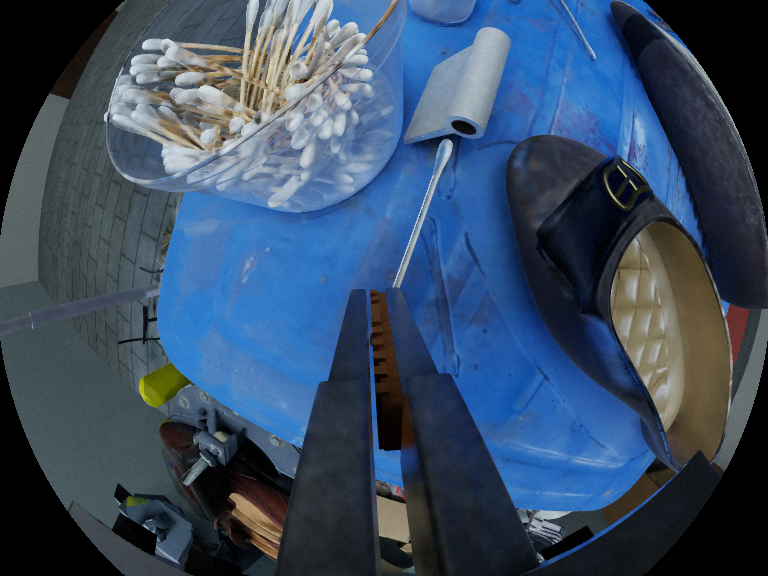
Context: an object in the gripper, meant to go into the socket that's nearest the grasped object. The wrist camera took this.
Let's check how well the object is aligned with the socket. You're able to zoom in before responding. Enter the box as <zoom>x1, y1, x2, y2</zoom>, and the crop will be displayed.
<zoom>360, 90, 510, 240</zoom>
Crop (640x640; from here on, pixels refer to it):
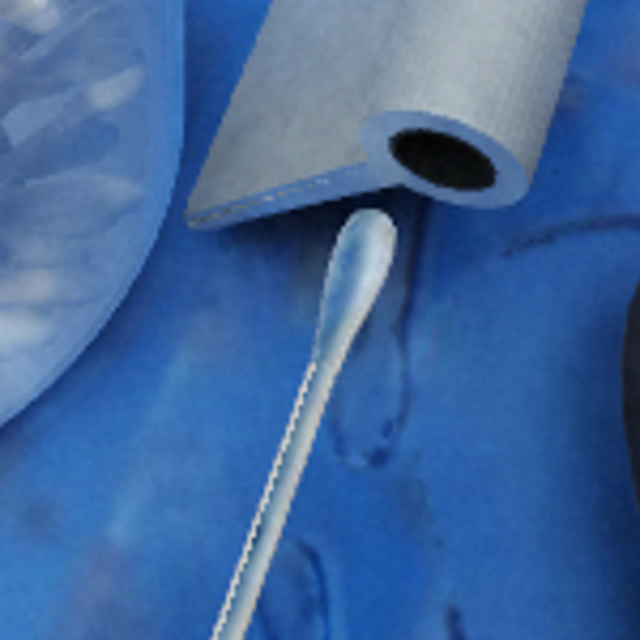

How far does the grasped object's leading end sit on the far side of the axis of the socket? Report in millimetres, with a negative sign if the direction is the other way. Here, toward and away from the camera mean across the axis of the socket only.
8.1

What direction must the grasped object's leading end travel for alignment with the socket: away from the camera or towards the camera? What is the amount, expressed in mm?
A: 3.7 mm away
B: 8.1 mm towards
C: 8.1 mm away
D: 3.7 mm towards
B

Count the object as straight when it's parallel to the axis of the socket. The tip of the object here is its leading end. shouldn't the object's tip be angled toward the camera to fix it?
yes

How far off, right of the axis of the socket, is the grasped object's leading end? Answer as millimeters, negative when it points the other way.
-3.3
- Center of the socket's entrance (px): [442, 160]
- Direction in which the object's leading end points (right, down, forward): [0.34, -0.94, 0.00]
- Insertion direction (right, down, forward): [0.35, -0.92, -0.16]
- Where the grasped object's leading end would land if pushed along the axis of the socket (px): [385, 189]
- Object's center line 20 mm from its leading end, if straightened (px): [294, 436]
